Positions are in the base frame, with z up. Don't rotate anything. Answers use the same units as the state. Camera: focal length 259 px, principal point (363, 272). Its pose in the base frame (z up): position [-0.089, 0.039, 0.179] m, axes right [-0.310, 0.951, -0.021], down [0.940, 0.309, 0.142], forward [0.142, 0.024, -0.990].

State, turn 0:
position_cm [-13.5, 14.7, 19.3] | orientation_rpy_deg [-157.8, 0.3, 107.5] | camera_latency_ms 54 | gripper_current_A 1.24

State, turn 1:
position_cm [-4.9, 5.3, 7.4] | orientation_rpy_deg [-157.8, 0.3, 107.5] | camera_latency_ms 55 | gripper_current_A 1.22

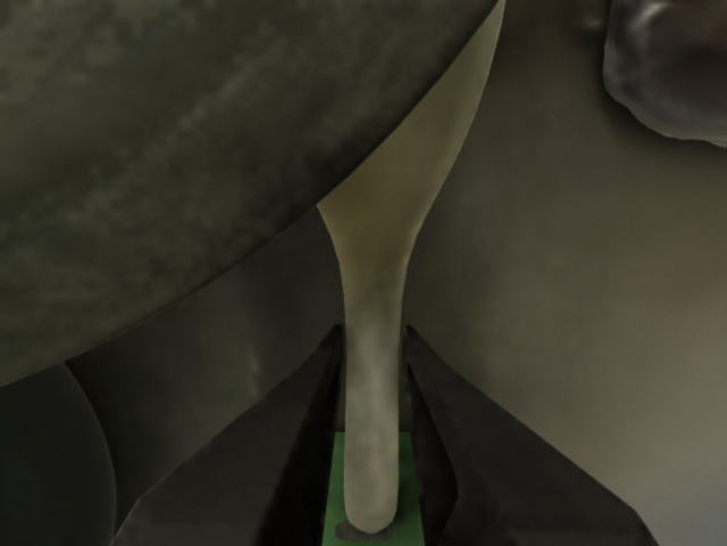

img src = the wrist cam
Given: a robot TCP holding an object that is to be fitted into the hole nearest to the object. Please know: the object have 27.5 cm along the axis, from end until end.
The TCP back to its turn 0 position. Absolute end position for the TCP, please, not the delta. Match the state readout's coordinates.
[-13.5, 14.7, 19.3]
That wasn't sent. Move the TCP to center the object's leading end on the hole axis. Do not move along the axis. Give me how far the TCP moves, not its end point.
[0.1, -0.3, 0.2]
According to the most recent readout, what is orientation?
[-157.8, 0.3, 107.5]
